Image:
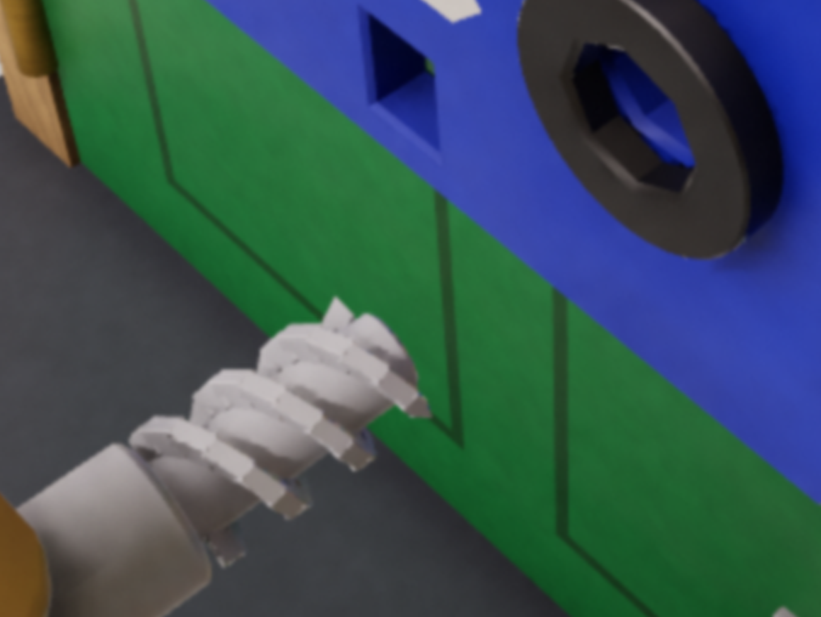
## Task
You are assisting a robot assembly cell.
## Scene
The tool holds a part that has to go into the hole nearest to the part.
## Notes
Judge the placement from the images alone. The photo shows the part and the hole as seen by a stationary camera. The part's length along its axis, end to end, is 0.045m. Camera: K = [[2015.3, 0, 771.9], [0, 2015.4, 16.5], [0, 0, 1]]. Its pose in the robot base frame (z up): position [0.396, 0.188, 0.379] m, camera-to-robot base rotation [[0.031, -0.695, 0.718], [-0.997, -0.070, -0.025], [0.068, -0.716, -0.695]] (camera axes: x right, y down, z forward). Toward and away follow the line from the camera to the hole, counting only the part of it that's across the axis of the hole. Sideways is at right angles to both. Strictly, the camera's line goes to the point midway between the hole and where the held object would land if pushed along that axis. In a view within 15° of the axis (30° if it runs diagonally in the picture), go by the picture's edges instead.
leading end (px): x=392, y=349
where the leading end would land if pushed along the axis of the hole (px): x=654, y=158
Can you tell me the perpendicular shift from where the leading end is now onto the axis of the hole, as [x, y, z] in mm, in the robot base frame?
[1.9, 2.2, 1.6]
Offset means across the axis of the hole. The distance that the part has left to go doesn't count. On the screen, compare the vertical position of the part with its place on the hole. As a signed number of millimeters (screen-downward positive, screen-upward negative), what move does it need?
-3 mm
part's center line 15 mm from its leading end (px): x=195, y=488
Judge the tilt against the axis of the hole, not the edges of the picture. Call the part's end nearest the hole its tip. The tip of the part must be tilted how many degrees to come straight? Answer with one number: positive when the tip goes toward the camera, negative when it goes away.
-5°
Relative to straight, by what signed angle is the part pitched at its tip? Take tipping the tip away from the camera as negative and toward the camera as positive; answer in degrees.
+5°
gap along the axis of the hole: 24 mm
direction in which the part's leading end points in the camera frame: [0.72, -0.49, 0.48]
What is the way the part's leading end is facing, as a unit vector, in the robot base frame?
[0.71, -0.70, 0.07]
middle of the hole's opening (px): x=626, y=121
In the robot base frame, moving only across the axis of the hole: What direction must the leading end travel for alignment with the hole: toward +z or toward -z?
+z
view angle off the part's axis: 75 deg
